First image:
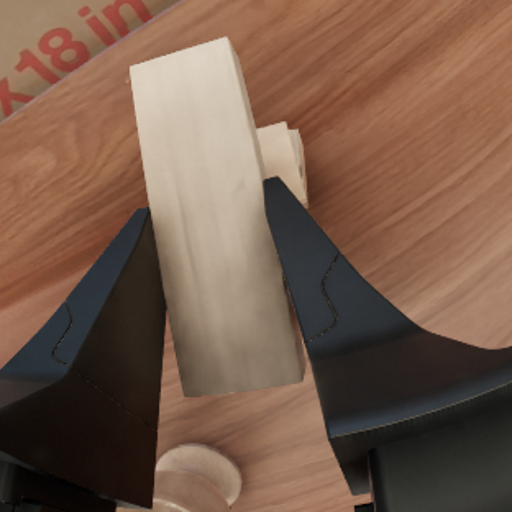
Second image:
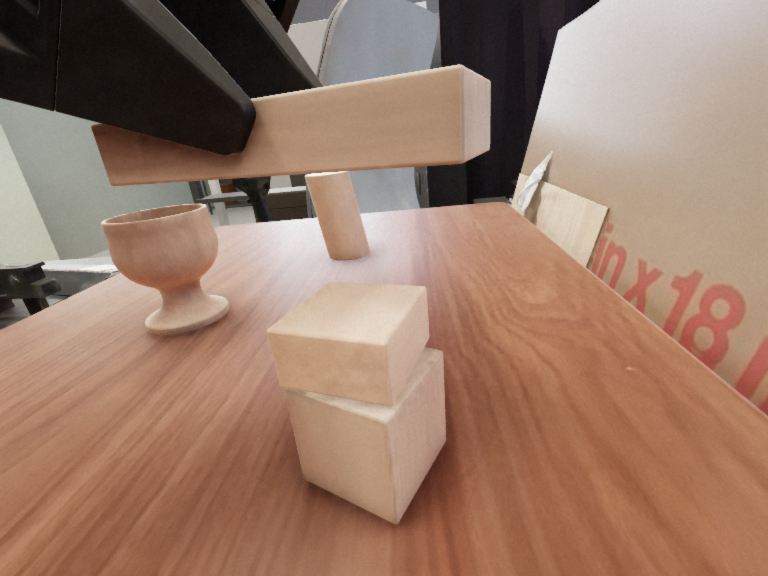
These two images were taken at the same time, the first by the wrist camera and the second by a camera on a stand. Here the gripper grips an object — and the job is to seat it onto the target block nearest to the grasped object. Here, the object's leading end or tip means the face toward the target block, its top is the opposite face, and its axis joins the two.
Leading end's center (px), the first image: [221, 217]
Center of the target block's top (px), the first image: [255, 169]
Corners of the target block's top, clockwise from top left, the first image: [206, 140], [286, 119], [307, 200], [222, 220]
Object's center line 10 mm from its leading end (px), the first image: [212, 215]
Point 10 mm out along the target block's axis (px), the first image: [250, 165]
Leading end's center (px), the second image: [289, 169]
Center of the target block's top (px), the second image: [351, 305]
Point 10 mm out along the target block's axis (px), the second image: [345, 265]
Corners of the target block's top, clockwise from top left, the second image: [261, 329], [329, 279], [429, 285], [385, 344]
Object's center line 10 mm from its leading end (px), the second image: [281, 124]
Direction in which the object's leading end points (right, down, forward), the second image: [0.09, 0.92, 0.37]
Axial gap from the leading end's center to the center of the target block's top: 30.7 mm
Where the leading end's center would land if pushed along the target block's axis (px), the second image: [311, 288]
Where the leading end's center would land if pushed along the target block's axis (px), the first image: [241, 221]
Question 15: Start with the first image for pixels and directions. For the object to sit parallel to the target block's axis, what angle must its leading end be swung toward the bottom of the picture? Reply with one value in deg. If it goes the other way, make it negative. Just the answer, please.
0
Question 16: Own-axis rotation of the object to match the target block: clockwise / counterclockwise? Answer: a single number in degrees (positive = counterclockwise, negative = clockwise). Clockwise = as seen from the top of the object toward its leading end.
0
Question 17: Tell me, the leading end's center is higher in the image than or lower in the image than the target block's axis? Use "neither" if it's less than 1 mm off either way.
Lower
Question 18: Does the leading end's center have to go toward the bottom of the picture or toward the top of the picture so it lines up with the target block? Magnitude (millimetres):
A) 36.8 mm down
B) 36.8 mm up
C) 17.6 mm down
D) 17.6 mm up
D
